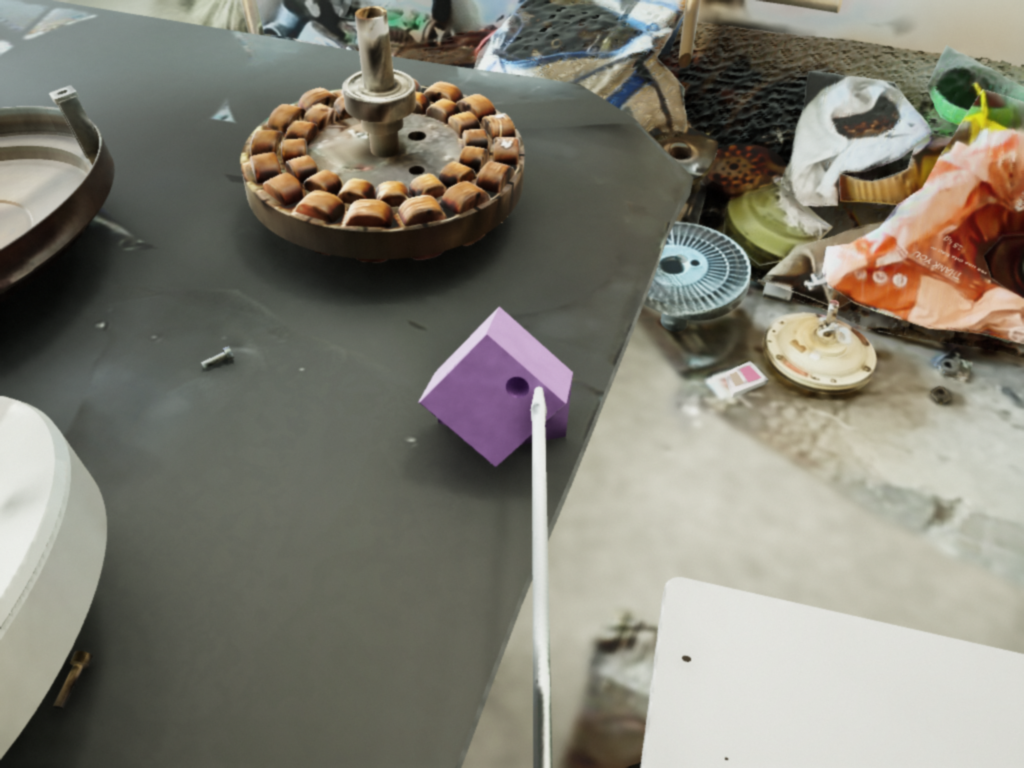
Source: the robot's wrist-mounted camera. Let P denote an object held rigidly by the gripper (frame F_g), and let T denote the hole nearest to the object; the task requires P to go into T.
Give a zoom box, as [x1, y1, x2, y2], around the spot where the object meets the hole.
[490, 350, 600, 460]
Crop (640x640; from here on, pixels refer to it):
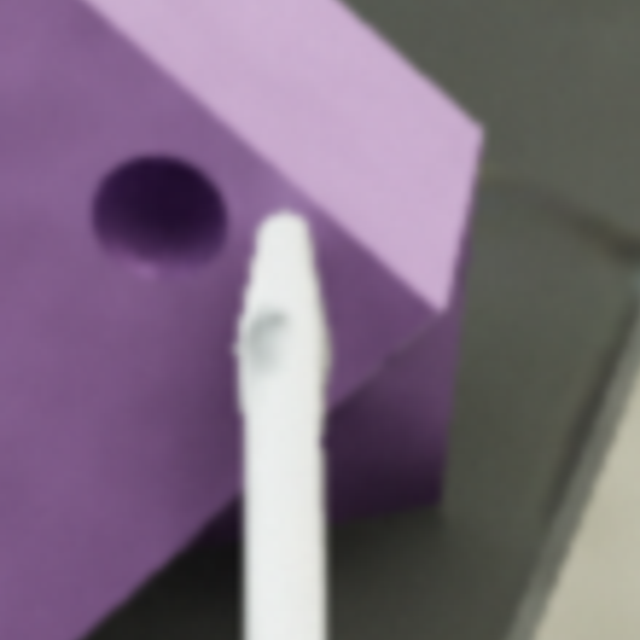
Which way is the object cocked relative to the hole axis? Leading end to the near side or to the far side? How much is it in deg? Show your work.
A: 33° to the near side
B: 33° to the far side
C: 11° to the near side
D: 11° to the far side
If it were straight, the object would be seen about 27° from end-on
It's seen about 38° from end-on
Its back end leans 38 - 27 = 11° to the far side, so its leading end points to the near side
Answer: C
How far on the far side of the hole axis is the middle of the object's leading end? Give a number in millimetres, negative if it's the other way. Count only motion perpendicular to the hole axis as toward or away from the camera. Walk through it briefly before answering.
Leading end at [283, 232], hole at [159, 218]
Gap along the axis ≈ 1.2 mm
Pushed straight in, it lands at [286, 223]
Its miss has a component of 32.5 px to the near side
Scale that way ≈ 14.24 px/mm
Offset = 32.5 / 14.24 = 2.3 mm
Answer: -2.3
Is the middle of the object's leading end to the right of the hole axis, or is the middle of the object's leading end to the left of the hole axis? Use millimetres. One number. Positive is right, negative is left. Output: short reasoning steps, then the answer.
Leading end at [283, 232], hole at [159, 218]
Gap along the axis ≈ 1.2 mm
Pushed straight in, it lands at [286, 223]
Its miss has a component of 122.3 px right
Scale that way ≈ 16.01 px/mm
Offset = 122.3 / 16.01 = 7.6 mm
Answer: 7.6
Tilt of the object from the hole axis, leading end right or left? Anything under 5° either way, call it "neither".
Left
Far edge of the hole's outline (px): [141, 277]
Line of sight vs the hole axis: 27°
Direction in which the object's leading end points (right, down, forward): [0.02, -0.61, 0.79]
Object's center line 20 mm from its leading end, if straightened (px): [241, 381]
